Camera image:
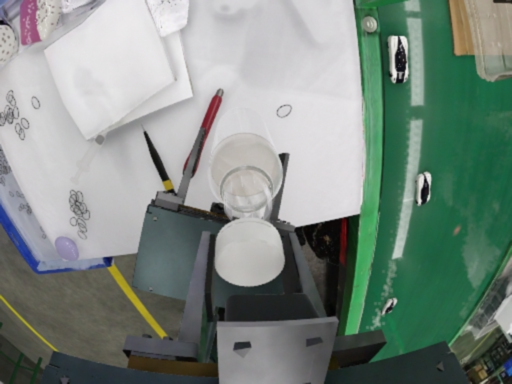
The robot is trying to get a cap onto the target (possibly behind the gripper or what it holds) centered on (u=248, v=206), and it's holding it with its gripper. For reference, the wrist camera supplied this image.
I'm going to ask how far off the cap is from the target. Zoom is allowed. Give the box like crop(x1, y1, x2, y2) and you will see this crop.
crop(180, 150, 320, 290)
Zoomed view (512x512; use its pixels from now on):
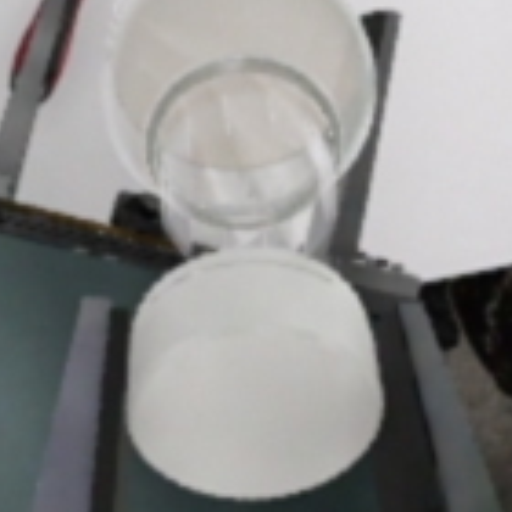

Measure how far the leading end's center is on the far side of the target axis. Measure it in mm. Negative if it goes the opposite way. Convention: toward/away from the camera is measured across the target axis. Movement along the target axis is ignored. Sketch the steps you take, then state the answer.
Leading end at [250, 340], target at [249, 206]
Gap along the axis ≈ 30.9 mm
Pushed straight on, it lands at [241, 231]
Its miss has a component of 24.5 px farther from the camera
Scale that way ≈ 4.46 px/mm
Offset = 24.5 / 4.46 = 5.5 mm
Answer: 5.5

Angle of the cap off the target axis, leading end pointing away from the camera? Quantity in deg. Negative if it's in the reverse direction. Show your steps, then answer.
Leading end at [250, 340]
10 mm back along its center line: [252, 383]
If it were straight, that would be at [253, 382]
The difference has a component of 1.3 px farther from the camera
At about 4.68 px/mm, that's 1.3 / 4.68 = 0.3 mm
Its back end leans asin(0.3 / 10) = 2° that way, so its leading end points closer to the camera
Answer: -2
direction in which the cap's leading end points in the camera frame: [-0.06, -0.52, 0.85]
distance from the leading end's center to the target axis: 5.8 mm
